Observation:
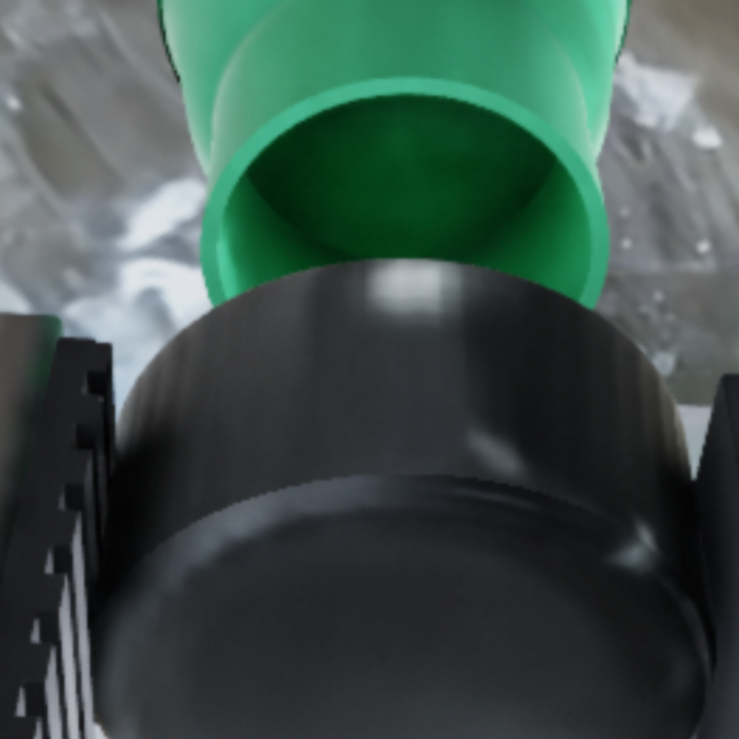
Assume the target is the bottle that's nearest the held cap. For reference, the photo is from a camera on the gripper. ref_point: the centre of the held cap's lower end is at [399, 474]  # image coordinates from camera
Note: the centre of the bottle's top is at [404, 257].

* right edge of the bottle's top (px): [611, 249]
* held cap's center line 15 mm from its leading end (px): [401, 669]
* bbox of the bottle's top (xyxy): [198, 76, 610, 415]
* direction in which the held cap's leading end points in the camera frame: [0.00, -0.65, 0.76]
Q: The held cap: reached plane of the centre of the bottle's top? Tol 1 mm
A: no
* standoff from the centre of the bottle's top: 17.2 mm
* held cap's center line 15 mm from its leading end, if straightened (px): [404, 653]
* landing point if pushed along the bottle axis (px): [394, 311]
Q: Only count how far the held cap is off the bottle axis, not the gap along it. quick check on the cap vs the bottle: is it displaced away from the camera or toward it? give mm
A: away from the camera, 4.6 mm
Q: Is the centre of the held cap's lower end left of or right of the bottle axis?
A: left
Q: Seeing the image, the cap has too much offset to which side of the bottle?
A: The left
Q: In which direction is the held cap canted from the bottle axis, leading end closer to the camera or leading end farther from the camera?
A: closer
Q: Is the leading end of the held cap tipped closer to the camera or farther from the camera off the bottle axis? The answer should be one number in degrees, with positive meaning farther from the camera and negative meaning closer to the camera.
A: -5
